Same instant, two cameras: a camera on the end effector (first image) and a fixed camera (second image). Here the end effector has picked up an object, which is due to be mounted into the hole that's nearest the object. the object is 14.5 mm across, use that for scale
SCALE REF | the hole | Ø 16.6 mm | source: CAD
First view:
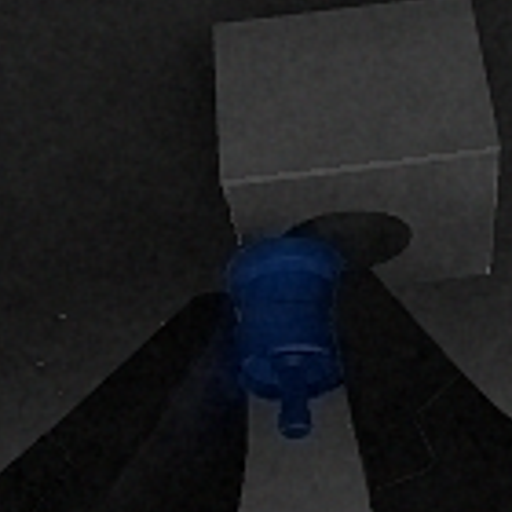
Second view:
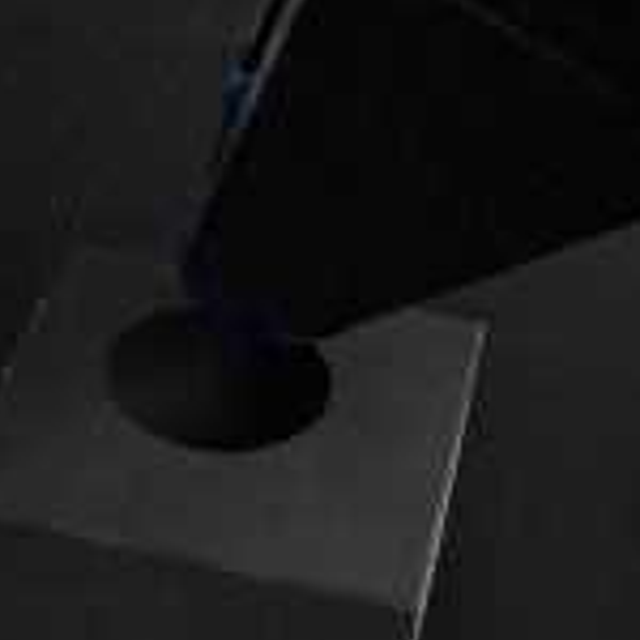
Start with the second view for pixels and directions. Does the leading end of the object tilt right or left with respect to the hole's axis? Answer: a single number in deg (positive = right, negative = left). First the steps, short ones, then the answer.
Leading end at [272, 283]
10 mm back along its center line: [304, 173]
If it were straight, that would be at [285, 169]
The difference has a component of 18.7 px right
At about 14.21 px/mm, that's 18.7 / 14.21 = 1.3 mm
Its tail end leans asin(1.3 / 10) = 7° that way, so its leading end points left
Answer: -7
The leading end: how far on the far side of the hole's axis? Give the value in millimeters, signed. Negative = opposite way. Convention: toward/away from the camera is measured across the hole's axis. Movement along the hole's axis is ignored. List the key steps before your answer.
The second view: leading end at [272, 283], hole at [218, 376]
The first view: leading end at [285, 268], hole at [345, 242]
Let g be the gap along the axis, d the offset away from the second view's camera, and s the offset to the right in the second view
s ≈ 3.2 mm
In the second view it looks 7.2 mm out along the axis: 0.78 g + 0.63 d - 0.01 s = 7.2
In the first view it looks -7.5 mm across the axis (right is positive): -0.98 d - 0.18 s = -7.5
Solving: g = 3.6 mm, d = 7.1 mm
Answer: 7.1
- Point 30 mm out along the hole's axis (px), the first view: [368, 474]
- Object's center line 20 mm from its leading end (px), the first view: [295, 415]
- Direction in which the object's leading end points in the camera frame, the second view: [-0.18, 0.71, 0.68]
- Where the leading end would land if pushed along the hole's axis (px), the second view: [267, 322]
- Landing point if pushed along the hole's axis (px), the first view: [283, 242]
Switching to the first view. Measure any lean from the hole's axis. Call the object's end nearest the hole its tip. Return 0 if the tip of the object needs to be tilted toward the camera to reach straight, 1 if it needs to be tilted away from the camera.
0
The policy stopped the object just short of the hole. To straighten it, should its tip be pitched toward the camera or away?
Its tip should be pitched toward the camera.
